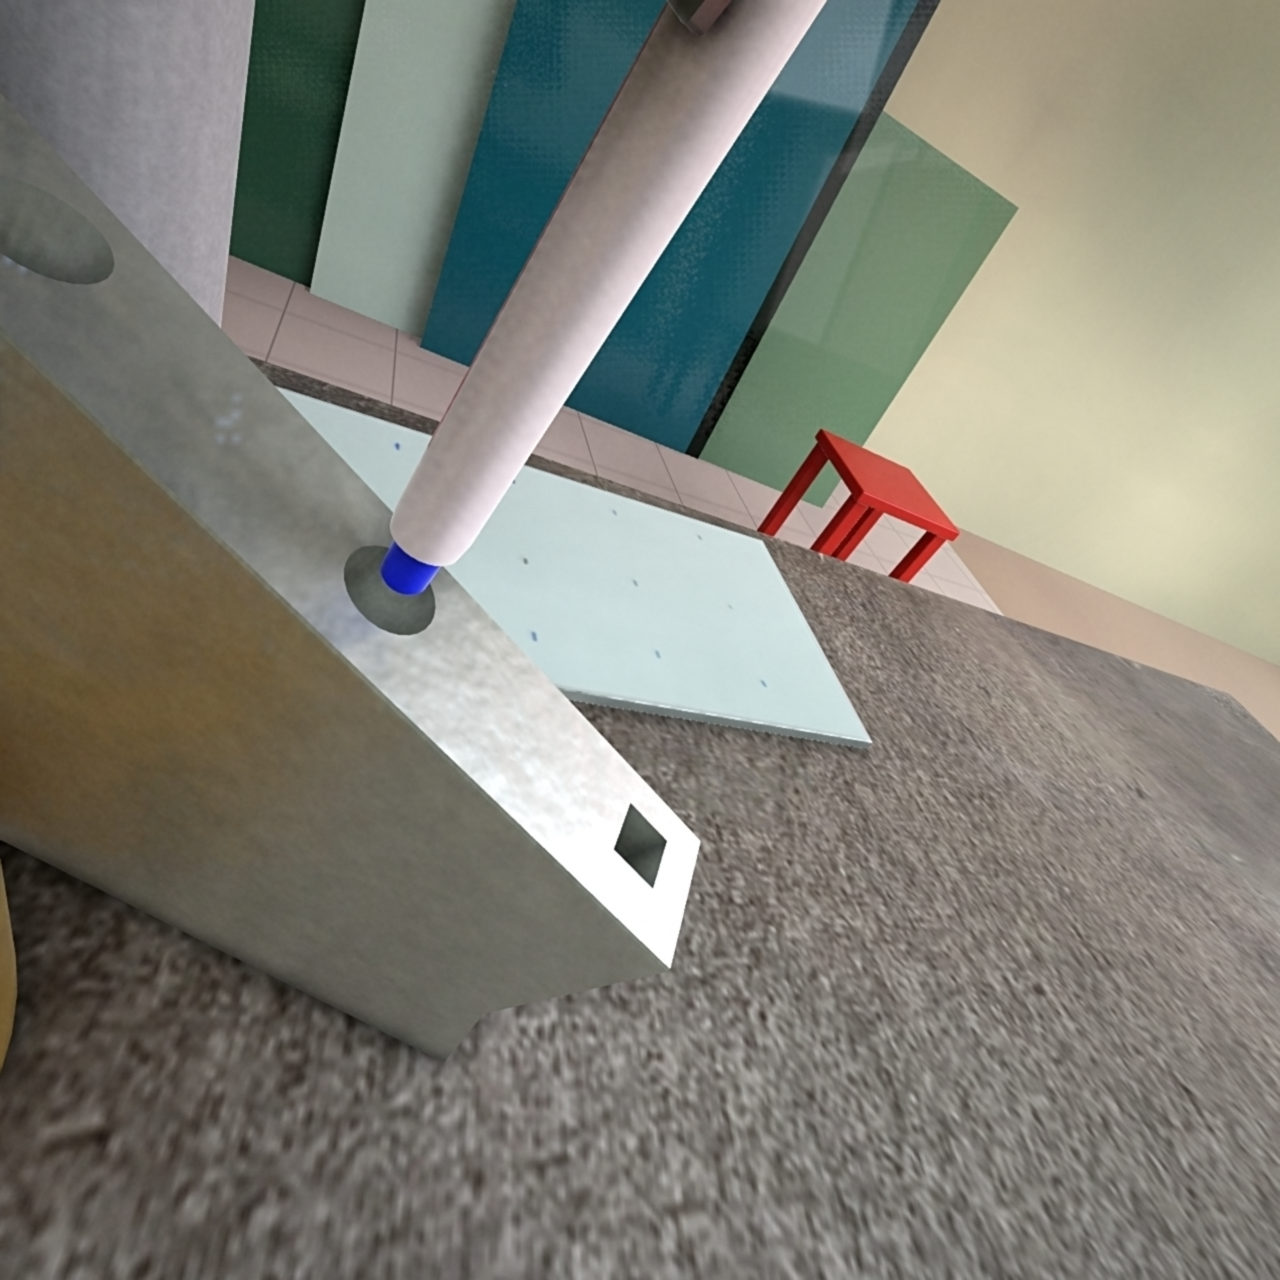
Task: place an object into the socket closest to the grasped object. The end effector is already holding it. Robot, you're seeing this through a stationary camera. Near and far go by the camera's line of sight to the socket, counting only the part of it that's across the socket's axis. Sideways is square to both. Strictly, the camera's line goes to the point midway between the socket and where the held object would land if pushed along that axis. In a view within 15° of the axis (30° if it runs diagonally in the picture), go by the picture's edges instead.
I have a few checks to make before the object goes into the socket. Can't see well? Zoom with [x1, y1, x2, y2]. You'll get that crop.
[200, 340, 610, 750]
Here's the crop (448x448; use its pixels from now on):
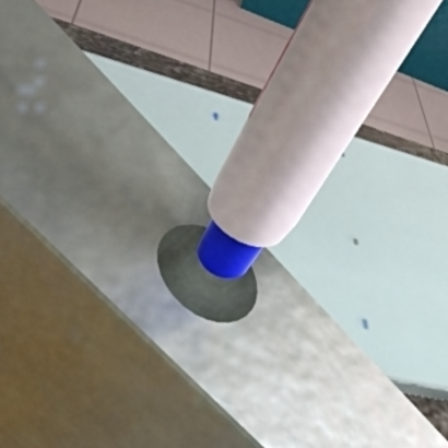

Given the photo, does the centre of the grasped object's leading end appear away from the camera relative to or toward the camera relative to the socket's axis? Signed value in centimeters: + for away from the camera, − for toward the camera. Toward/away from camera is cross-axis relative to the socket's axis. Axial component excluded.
0.16

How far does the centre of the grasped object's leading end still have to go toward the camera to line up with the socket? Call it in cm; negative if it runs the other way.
0.16

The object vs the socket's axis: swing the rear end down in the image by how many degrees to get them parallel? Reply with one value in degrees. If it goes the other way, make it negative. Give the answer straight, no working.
14

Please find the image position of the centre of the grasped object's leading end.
(220, 261)

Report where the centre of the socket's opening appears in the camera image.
(209, 272)

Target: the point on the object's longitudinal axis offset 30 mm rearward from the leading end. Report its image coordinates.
(329, 79)

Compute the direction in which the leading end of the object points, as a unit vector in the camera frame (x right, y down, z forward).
[-0.57, 0.60, 0.56]

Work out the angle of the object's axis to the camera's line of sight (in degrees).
49 degrees

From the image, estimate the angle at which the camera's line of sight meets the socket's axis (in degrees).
45 degrees

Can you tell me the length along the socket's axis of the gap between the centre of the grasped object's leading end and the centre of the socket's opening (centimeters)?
0.11 cm

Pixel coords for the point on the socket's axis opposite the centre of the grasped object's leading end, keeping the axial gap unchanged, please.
(214, 268)

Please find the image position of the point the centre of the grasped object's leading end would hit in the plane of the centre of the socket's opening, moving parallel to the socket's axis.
(215, 265)

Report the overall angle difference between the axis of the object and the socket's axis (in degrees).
14 degrees
